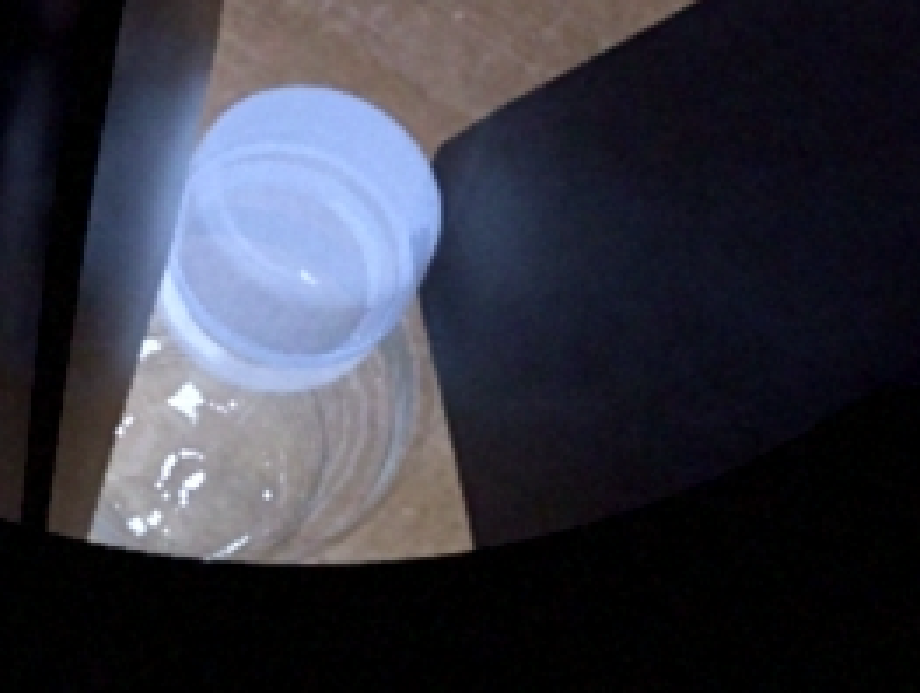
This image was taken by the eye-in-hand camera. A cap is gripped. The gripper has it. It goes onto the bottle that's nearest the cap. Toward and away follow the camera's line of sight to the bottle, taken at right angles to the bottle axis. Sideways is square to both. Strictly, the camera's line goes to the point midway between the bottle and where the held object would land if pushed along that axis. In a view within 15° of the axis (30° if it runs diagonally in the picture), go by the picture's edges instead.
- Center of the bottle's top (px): (276, 269)
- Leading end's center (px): (291, 248)
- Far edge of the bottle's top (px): (320, 168)
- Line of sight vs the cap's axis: 30.1 degrees
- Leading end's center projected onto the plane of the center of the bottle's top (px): (280, 273)
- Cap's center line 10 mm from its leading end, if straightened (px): (308, 211)
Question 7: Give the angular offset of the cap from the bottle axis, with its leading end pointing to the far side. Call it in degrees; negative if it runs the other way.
-5.8
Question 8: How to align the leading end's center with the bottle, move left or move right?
Left
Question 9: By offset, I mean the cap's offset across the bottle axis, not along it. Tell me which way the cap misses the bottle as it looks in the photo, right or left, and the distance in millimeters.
Right, 1 millimeter
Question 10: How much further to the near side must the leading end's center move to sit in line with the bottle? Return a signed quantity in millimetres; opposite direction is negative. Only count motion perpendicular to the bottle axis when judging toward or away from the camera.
0
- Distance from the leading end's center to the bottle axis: 1 mm
